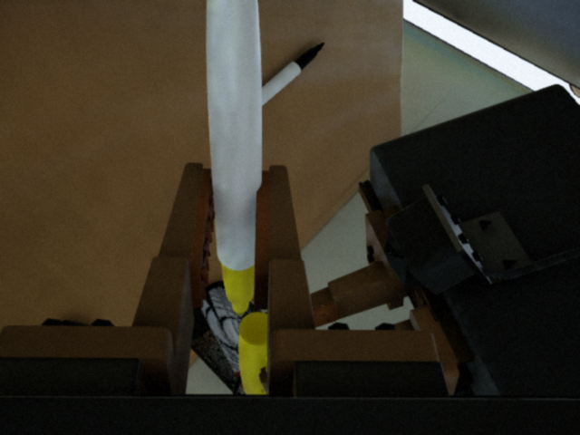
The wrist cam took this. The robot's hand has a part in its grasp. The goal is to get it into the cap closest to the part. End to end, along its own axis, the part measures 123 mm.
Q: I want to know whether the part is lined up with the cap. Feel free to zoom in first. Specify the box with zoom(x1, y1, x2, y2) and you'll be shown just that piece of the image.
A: zoom(170, 240, 300, 370)
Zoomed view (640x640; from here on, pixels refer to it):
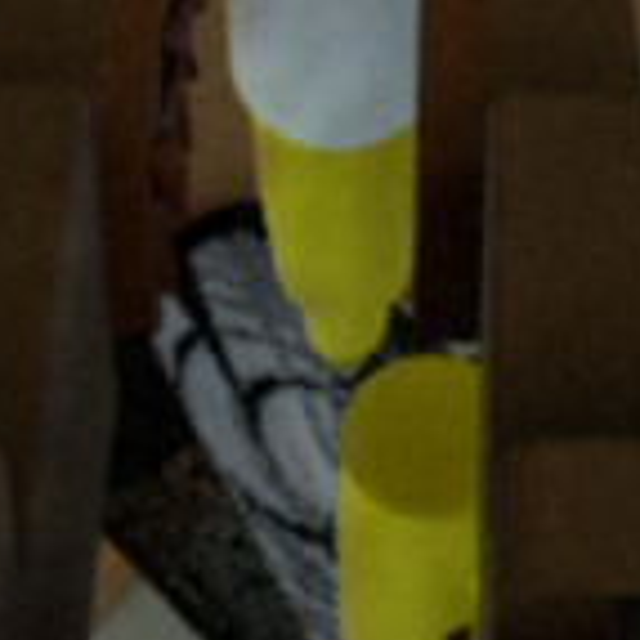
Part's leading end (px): [346, 369]
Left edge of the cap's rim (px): [350, 436]
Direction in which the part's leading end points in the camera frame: [-0.05, 0.61, 0.79]
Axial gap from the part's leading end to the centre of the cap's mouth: 16.0 mm
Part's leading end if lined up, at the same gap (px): [436, 325]
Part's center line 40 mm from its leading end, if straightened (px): [342, 23]
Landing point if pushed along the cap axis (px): [347, 479]
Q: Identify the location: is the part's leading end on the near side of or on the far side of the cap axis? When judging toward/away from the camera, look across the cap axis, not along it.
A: Near side
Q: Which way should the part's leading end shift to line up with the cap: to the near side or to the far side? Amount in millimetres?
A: Far side, 3.4 mm
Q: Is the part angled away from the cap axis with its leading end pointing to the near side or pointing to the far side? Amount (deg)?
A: 0°
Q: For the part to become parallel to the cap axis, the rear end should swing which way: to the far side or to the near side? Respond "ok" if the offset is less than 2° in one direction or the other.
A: ok
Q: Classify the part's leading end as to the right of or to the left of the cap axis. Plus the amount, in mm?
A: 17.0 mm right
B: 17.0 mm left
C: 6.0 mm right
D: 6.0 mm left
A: D
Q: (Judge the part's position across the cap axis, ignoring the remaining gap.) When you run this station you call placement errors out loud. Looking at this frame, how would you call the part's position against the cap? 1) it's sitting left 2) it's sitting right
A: 1
